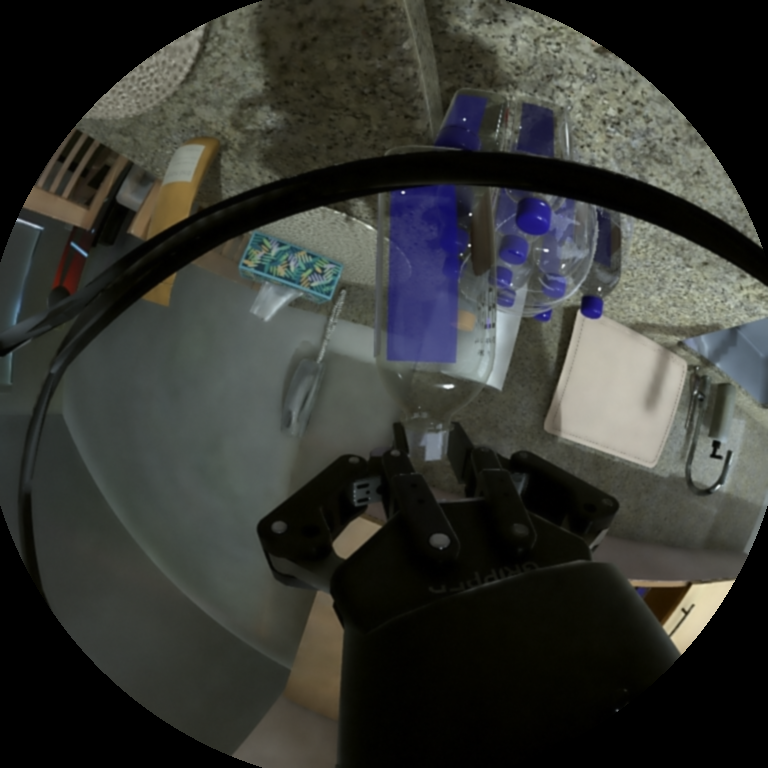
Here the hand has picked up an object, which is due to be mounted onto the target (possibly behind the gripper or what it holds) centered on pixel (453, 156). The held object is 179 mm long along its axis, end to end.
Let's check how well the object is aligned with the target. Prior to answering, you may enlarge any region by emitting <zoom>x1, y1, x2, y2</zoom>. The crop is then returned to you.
<zoom>310, 70, 530, 290</zoom>
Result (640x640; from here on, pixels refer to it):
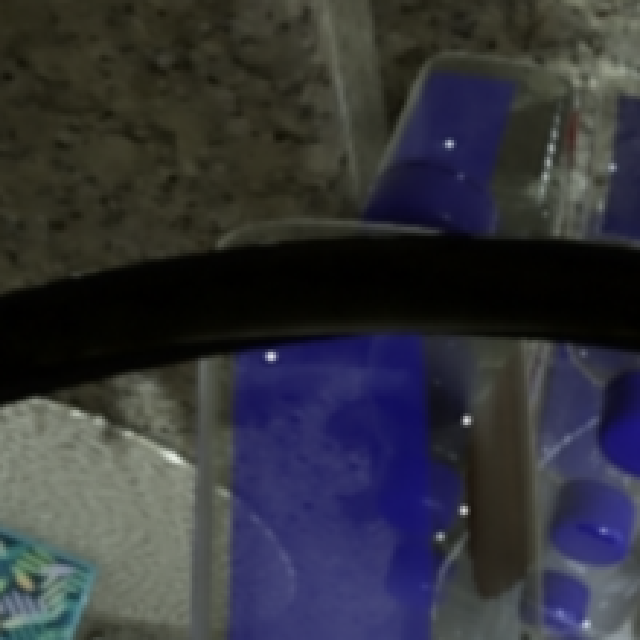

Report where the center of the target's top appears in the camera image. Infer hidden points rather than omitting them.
(418, 251)

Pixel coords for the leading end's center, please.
(353, 289)

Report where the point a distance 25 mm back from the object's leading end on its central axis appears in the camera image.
(356, 381)

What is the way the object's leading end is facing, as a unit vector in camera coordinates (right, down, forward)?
[0.03, -0.99, -0.15]

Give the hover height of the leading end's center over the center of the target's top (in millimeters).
20

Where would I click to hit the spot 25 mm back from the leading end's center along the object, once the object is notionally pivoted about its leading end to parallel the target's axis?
(323, 368)

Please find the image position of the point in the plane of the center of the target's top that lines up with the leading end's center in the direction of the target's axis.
(373, 237)

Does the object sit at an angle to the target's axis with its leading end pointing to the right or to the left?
left

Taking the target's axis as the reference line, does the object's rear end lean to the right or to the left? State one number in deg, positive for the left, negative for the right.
-17

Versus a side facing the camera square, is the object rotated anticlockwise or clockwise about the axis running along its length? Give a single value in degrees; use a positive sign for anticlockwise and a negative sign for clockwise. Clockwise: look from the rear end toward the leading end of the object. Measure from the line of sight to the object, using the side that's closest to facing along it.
-7

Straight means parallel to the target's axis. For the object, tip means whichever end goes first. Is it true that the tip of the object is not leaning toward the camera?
No

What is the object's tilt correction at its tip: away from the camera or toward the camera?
The tip needs 6° away from the camera.
